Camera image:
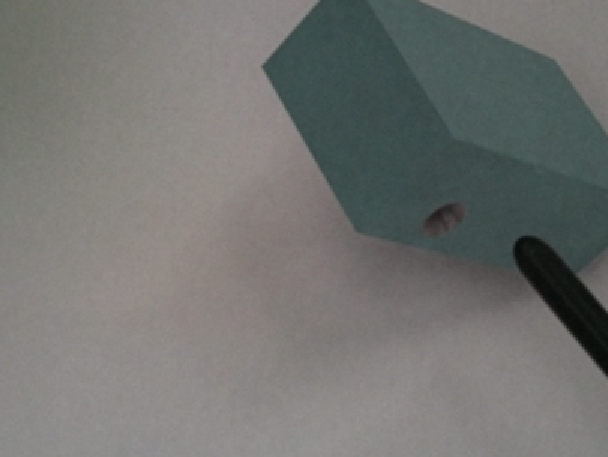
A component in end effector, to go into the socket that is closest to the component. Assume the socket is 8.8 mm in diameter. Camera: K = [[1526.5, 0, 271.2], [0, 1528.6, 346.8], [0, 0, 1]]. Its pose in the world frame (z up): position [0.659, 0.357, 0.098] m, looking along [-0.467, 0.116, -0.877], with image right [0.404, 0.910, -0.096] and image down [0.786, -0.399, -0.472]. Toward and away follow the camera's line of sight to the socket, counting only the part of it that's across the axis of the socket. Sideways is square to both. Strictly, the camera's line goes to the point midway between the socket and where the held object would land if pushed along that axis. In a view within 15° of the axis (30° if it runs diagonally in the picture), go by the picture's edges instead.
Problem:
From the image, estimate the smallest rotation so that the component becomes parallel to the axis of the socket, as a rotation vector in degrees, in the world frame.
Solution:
[0, 4, -6]

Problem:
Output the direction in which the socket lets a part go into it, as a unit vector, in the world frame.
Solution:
[-1.00, 0.00, 0.00]

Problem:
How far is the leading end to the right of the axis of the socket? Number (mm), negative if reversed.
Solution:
9.6

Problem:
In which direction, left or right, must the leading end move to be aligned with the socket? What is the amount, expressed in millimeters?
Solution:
left, 9.6 mm

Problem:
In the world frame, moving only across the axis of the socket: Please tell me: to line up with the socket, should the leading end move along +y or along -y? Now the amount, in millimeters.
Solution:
-y, 9.4 mm

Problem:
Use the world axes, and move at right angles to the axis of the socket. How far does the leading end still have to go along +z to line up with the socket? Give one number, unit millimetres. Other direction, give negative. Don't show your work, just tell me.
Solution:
-2.0

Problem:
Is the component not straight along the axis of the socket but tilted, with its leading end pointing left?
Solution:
yes

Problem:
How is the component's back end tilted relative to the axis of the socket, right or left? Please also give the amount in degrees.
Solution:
right, 7 deg
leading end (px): [519, 239]
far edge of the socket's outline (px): [450, 228]
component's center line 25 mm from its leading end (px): [600, 336]
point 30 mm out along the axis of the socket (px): [521, 345]
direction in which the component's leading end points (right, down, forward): [-0.49, -0.71, 0.51]
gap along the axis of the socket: 11.3 mm
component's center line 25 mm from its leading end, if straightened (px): [587, 347]
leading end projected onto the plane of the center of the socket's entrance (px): [489, 193]
